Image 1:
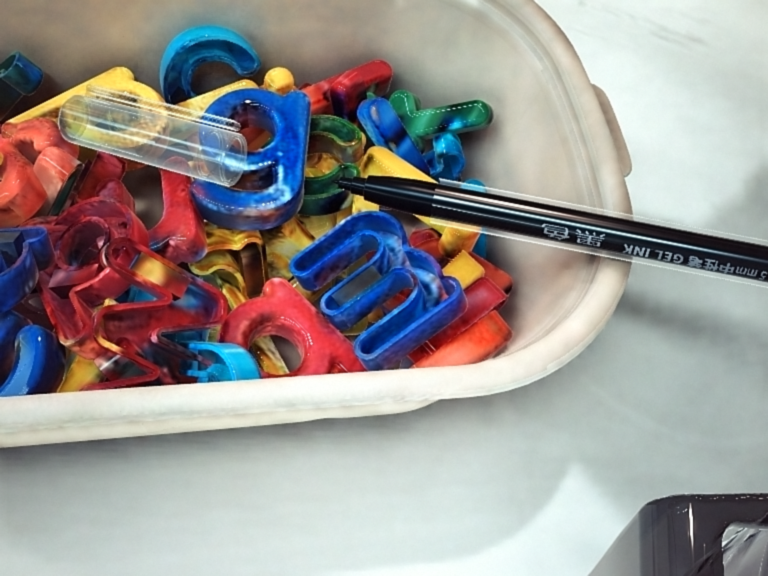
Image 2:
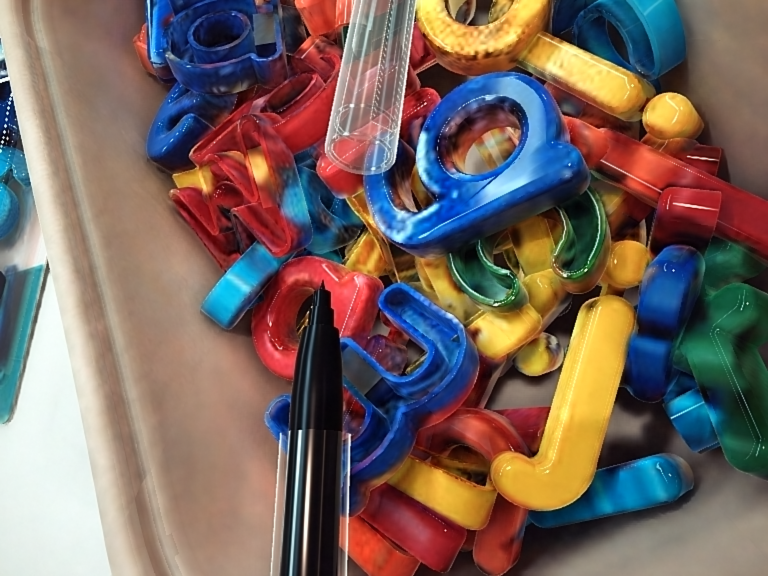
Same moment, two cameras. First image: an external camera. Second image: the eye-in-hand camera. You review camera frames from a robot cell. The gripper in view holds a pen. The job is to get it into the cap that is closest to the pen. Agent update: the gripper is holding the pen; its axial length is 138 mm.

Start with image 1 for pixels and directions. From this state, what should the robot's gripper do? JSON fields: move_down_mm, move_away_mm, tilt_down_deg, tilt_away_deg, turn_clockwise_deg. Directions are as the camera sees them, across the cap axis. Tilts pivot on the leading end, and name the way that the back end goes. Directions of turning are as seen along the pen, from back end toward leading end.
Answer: {"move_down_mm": 0.8, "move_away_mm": 2.5, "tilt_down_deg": 4, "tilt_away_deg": -6, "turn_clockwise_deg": 0}
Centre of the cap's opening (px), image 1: (235, 160)
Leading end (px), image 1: (329, 180)
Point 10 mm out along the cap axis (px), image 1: (282, 172)
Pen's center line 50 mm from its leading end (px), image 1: (604, 233)
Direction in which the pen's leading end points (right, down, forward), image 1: [-0.97, -0.20, 0.13]
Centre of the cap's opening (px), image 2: (359, 155)
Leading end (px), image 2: (322, 278)
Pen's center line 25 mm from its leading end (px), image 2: (313, 482)
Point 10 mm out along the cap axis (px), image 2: (349, 216)
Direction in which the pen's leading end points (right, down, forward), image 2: [0.00, -0.93, 0.37]
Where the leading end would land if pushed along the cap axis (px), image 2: (346, 146)
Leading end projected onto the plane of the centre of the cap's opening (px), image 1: (230, 154)
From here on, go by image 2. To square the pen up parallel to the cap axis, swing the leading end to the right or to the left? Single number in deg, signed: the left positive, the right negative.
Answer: -7
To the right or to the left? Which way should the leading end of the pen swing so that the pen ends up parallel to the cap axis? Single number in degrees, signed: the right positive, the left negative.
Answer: 7
